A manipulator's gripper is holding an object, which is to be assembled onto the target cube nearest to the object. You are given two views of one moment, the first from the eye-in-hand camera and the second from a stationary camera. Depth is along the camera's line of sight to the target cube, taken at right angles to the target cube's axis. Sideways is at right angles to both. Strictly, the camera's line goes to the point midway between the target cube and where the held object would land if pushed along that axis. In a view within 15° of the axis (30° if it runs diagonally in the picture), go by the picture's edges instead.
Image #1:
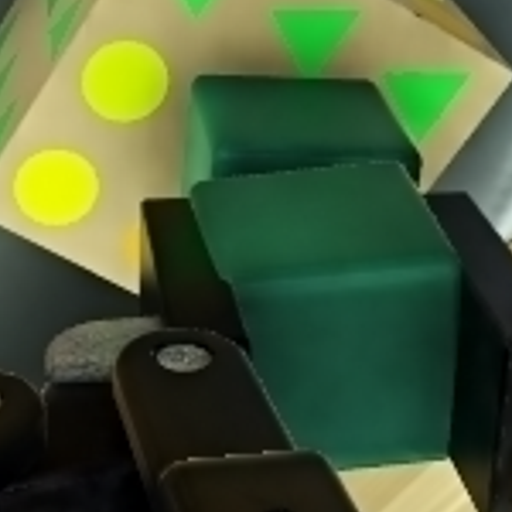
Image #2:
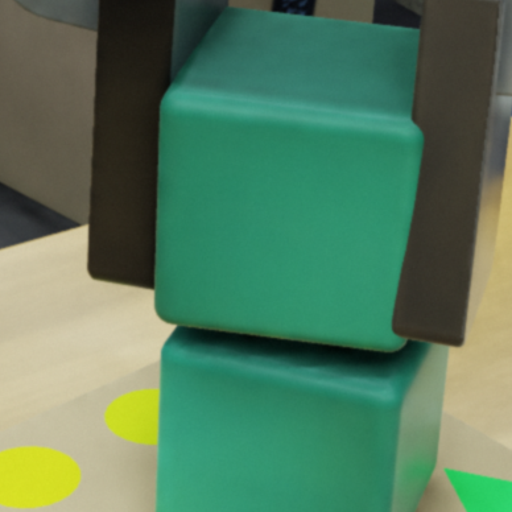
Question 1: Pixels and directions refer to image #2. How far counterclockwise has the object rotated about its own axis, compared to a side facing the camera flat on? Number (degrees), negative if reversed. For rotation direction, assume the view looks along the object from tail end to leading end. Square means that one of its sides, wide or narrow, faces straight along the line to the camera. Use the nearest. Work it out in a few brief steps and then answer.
Across its leading end, its midline runs from (177, 267) to (418, 298)
Square to the camera, that would run from (175, 275) to (418, 290)
So it's rolled about 7° clockwise
Answer: -7

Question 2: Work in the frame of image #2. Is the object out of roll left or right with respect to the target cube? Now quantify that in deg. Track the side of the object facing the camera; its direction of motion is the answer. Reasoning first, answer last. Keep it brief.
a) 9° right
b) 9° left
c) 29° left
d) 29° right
Across its leading end, its midline runs from (177, 267) to (418, 298)
Matched to the target cube, that would run from (183, 259) to (414, 307)
So it's rolled about 9° right
Answer: a

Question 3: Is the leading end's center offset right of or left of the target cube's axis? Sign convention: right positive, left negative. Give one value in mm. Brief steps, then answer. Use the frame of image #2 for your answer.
Leading end at (297, 282), target cube at (314, 308)
Gap along the axis ≈ 2.9 mm
Pushed straight on, it lands at (296, 306)
Its miss has a component of 18.1 px left
Scale that way ≈ 9.47 px/mm
Offset = 18.1 / 9.47 = 1.9 mm
Answer: -1.9

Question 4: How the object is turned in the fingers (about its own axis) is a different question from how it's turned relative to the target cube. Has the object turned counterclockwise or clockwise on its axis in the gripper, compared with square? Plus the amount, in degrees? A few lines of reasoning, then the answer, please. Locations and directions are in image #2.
Across its leading end, its midline runs from (177, 267) to (418, 298)
Square in the fingers, that would run from (180, 262) to (416, 303)
So it's rolled about 5° counterclockwise
Answer: Counterclockwise, 5°
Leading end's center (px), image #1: (298, 260)
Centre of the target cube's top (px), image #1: (309, 246)
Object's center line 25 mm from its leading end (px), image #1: (341, 375)
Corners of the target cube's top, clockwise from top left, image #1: (216, 149), (426, 156), (395, 337), (197, 332)
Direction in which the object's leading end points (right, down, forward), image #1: [-0.03, -0.40, 0.91]
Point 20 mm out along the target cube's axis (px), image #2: (326, 138)
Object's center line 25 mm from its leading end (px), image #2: (312, 64)
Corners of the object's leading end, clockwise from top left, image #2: (202, 213), (430, 241), (404, 361), (150, 329)
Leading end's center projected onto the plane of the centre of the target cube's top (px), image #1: (293, 248)
